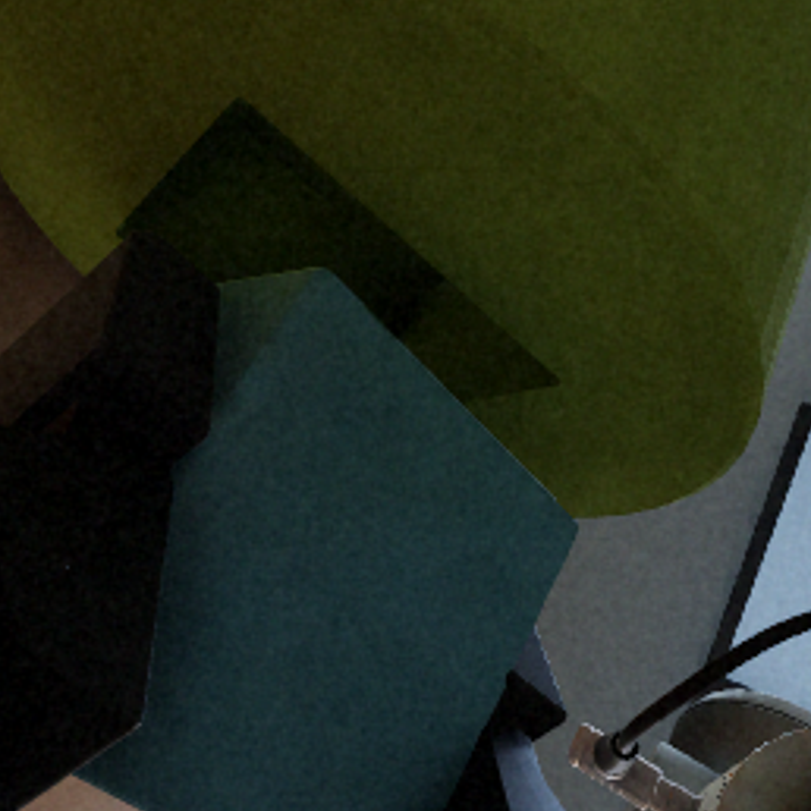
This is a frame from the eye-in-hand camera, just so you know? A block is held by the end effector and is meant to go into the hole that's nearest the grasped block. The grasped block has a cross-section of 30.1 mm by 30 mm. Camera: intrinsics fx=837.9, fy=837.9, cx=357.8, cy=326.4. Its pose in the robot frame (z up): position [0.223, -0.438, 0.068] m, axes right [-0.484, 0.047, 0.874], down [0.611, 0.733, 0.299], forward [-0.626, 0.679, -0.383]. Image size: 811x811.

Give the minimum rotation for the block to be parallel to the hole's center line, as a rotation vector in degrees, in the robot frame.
[1, -4, -2]
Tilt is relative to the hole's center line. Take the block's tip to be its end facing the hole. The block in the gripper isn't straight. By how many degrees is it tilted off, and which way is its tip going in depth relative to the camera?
4°, tip toward the camera
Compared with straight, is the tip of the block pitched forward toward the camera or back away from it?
The tip is pitched forward toward the camera.
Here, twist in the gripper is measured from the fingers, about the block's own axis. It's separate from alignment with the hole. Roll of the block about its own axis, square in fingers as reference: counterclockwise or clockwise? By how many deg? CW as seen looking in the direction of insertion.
0 deg
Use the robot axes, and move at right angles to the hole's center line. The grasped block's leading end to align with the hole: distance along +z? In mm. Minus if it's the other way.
-5.1
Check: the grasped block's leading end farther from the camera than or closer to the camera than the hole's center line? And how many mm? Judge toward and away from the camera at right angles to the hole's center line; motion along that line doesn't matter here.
farther, 2.2 mm
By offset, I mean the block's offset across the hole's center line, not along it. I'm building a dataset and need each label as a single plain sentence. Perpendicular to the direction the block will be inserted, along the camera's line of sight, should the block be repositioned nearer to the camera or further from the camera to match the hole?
It should be repositioned nearer to the camera.
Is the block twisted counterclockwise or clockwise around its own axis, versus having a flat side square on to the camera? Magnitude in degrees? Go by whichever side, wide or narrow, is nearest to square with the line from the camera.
clockwise, 30 deg
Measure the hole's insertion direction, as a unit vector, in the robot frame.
[-0.97, -0.25, 0.00]
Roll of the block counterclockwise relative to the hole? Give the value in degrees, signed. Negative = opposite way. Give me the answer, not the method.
-9
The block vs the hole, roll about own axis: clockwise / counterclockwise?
clockwise
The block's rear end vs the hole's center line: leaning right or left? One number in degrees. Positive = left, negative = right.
+3
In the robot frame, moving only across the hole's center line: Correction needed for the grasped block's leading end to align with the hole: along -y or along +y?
-y
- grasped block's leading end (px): (347, 398)
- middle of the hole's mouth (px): (311, 299)
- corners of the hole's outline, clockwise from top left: (238, 94), (565, 383), (355, 421), (112, 232)
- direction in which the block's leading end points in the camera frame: [0.51, -0.77, 0.38]
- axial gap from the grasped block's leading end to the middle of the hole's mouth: 5.1 mm
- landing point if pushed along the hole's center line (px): (374, 349)
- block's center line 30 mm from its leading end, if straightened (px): (140, 759)
